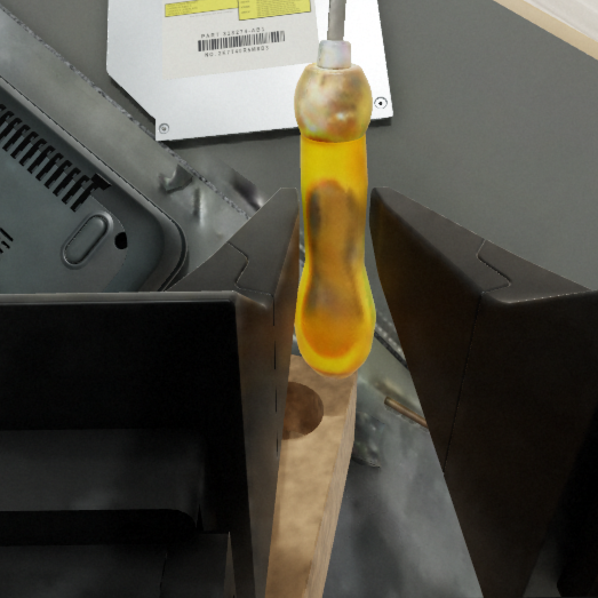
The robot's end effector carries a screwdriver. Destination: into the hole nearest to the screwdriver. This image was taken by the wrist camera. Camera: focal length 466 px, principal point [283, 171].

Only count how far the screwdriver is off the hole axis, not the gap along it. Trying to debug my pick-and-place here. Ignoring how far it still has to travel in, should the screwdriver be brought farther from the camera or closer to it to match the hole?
Farther
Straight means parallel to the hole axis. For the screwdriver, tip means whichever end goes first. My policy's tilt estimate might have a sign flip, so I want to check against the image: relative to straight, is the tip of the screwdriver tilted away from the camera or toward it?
The tip is tilted away from the camera.
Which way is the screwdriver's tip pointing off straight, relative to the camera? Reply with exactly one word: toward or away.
away
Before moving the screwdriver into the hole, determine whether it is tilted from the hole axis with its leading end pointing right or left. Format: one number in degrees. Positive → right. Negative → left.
1
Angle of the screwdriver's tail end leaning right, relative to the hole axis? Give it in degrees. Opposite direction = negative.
-1
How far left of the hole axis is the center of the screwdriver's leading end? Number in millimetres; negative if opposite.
-14
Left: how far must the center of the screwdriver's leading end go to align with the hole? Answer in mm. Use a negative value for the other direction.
14
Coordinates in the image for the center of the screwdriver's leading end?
[333, 363]
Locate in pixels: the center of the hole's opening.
[285, 407]
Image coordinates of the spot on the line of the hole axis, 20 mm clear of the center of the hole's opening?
[285, 350]
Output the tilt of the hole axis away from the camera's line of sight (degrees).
47°
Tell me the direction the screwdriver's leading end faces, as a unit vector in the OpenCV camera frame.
[0.03, 0.93, 0.38]
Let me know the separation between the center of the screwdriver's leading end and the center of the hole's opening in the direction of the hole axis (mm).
20 mm
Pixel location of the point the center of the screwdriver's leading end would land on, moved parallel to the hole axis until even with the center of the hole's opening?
[331, 422]
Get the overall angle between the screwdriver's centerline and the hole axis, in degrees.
6°
